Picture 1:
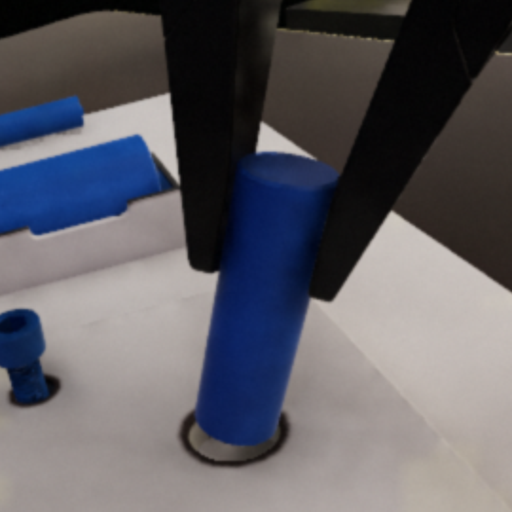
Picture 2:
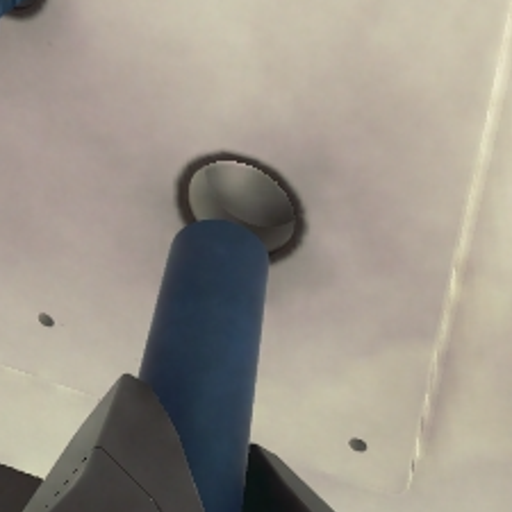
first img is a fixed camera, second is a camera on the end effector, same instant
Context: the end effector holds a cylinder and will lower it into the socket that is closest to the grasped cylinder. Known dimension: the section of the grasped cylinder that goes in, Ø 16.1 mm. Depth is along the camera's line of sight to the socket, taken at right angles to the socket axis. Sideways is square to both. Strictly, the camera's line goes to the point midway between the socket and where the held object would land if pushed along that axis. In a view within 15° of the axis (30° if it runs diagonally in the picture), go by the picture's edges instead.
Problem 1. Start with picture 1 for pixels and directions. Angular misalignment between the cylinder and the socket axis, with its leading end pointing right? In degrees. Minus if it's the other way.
-15

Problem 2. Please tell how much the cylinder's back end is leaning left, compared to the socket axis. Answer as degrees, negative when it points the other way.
-15

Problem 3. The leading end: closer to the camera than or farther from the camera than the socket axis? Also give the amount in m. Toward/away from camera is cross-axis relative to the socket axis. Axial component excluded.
0.0046 m closer

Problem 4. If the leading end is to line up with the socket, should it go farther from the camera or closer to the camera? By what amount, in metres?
0.0046 m farther
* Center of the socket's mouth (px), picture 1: x=233, y=429
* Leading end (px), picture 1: x=235, y=420
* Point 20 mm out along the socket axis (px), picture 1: x=223, y=346
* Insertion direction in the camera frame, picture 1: [0.20, 0.81, 0.55]
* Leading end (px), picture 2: x=219, y=256
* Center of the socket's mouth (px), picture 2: x=239, y=210
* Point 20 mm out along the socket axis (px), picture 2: x=187, y=294
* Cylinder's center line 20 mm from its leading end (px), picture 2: x=200, y=359
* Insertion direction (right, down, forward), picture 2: [0.32, -0.48, 0.82]
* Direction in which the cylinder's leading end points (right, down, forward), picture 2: [0.08, -0.56, 0.83]
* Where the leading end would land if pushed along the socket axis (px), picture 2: x=234, y=232
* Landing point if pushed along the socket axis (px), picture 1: x=238, y=444
